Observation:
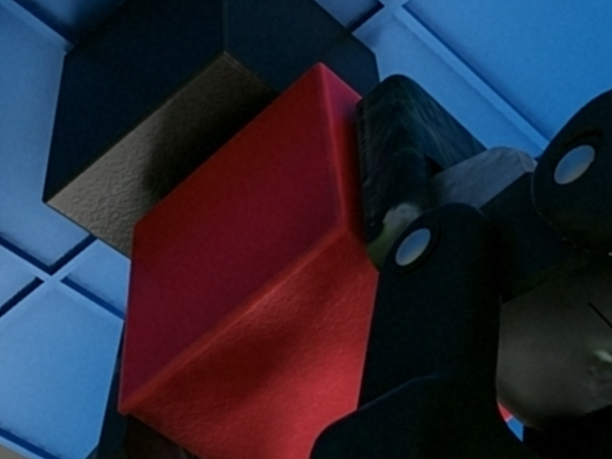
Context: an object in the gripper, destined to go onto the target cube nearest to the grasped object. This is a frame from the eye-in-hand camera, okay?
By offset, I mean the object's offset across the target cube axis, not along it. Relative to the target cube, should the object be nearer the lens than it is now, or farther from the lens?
Nearer
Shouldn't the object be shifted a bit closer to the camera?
Yes
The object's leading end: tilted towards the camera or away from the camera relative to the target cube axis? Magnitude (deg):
6° away
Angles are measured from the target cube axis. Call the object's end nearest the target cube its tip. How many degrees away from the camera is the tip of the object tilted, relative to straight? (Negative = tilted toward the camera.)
6°
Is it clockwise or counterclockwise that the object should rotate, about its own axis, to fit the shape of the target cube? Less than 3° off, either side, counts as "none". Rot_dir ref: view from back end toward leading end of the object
none
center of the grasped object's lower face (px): (316, 218)
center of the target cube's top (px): (224, 199)
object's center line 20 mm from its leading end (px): (327, 314)
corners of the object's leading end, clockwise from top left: (131, 224), (319, 59), (494, 212), (314, 354)
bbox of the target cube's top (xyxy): [37, 47, 405, 325]
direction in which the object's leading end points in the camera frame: [-0.11, -0.54, 0.84]
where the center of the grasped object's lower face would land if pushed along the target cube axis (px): (314, 200)
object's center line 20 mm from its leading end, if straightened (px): (327, 326)
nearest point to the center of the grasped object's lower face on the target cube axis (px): (225, 217)
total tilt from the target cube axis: 6°
